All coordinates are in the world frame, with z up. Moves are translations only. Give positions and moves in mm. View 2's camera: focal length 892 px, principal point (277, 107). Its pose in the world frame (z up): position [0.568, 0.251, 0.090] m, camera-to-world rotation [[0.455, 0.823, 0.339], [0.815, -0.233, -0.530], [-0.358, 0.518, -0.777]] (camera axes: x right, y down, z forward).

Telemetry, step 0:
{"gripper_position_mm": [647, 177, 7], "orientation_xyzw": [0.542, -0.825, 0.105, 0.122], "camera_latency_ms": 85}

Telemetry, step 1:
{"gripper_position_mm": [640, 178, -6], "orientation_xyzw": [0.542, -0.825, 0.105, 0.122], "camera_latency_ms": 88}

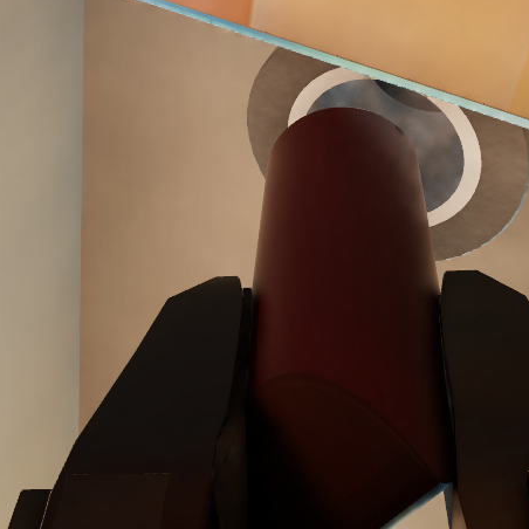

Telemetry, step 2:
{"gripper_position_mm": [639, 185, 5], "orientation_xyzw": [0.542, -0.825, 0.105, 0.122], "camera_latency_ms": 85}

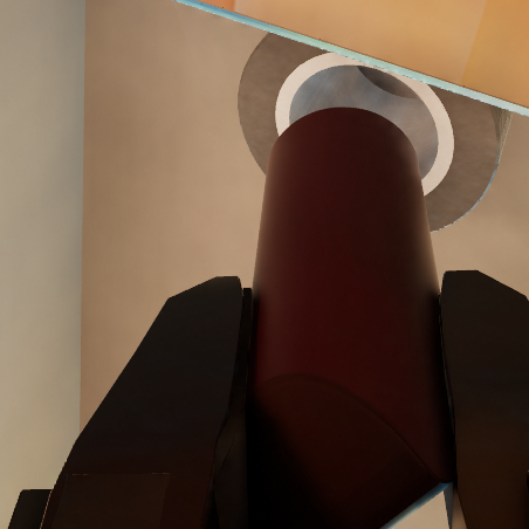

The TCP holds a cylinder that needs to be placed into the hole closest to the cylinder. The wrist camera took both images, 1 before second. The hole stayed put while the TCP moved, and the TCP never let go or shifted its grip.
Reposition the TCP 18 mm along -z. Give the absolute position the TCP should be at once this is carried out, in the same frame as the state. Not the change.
[639, 185, -13]

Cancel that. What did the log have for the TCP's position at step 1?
[640, 178, -6]
